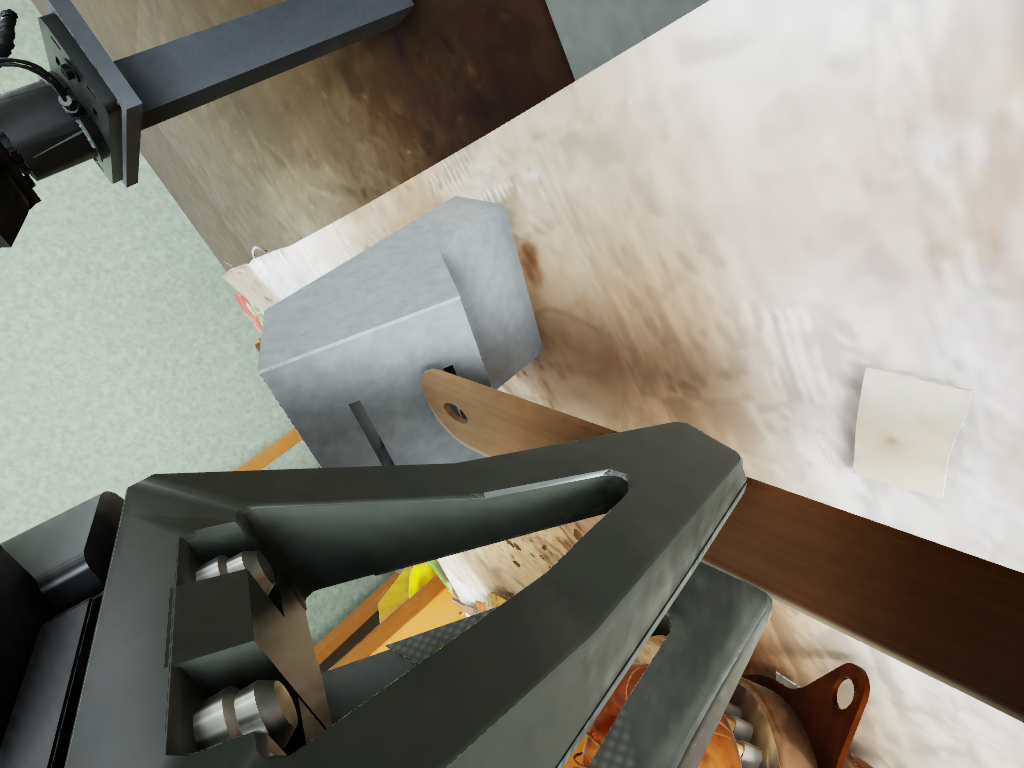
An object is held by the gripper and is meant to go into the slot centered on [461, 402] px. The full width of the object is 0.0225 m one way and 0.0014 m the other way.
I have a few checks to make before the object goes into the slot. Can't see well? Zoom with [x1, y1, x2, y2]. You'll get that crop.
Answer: [310, 290, 600, 580]
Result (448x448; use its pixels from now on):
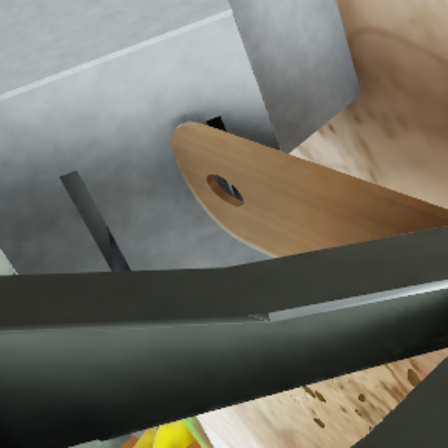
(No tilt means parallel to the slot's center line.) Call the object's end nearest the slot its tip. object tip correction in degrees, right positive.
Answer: 26.8
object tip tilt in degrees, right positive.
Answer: -26.8
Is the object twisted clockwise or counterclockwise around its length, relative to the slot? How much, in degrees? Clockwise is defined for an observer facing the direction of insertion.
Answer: Clockwise, 0.6°
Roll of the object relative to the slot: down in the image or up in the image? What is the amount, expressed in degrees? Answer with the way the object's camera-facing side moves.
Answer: Up, 0.6°
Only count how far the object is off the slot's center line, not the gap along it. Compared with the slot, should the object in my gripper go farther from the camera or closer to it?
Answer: It should go farther from the camera.
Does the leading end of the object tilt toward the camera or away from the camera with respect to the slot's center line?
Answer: Away
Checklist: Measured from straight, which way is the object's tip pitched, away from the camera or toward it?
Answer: The tip is pitched 11.6° away from the camera.
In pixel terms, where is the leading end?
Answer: (183,168)
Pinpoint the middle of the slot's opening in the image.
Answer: (233,173)
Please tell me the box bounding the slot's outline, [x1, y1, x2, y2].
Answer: [202, 115, 261, 226]
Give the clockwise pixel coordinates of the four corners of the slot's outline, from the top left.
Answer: (202,122), (220,115), (261,219), (245,226)
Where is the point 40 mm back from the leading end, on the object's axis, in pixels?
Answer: (343,236)
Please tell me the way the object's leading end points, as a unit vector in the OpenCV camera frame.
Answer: [-0.63, -0.21, 0.75]
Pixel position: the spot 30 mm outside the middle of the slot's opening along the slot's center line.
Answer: (275,292)
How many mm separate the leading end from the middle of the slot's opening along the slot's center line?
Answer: 2 mm
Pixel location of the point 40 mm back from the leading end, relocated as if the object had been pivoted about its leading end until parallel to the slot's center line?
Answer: (233,344)
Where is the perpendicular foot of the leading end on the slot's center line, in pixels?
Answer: (236,181)
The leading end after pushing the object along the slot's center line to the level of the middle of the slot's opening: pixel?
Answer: (181,160)
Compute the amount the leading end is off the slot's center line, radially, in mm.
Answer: 10 mm
